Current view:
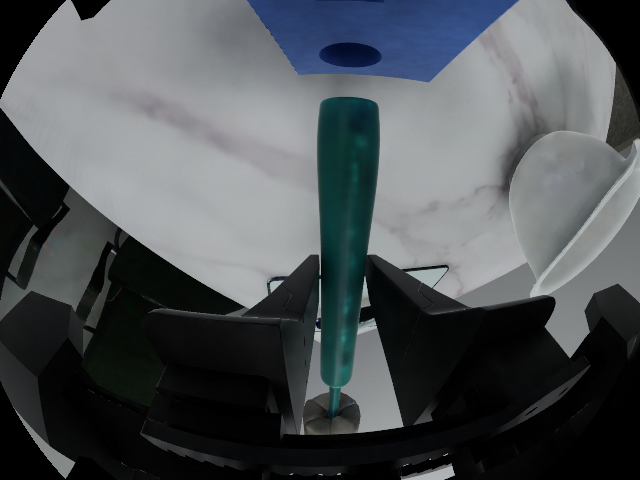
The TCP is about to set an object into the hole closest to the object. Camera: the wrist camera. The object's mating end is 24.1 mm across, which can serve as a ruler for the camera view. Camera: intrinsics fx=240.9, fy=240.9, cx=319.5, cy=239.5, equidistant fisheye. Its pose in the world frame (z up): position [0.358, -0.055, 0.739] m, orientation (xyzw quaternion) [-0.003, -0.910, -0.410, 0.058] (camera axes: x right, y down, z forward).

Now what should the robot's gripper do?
Tilt the object's tail end 4 deg toward the viewer, pivoting on its leading end. Shift the object 12.2 mm away from the viewer. Then slide it straight in.
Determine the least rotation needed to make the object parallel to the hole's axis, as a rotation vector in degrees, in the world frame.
[3, 1, -2]
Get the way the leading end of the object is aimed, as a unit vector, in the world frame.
[-0.01, -0.90, -0.44]
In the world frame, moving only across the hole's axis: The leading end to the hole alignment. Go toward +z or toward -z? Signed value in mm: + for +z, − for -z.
-10.2
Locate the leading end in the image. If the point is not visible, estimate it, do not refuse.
(349, 101)
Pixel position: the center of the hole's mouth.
(350, 56)
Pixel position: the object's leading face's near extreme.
(349, 95)
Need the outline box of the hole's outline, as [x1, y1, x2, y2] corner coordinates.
[318, 42, 381, 67]
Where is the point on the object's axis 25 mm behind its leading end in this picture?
(348, 165)
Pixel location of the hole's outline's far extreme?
(350, 67)
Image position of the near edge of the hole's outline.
(350, 42)
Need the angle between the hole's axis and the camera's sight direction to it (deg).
65
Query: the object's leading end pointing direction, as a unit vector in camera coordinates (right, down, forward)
[0.00, -0.93, -0.37]
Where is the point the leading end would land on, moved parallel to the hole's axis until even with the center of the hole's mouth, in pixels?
(349, 44)
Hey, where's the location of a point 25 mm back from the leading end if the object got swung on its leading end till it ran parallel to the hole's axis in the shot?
(347, 165)
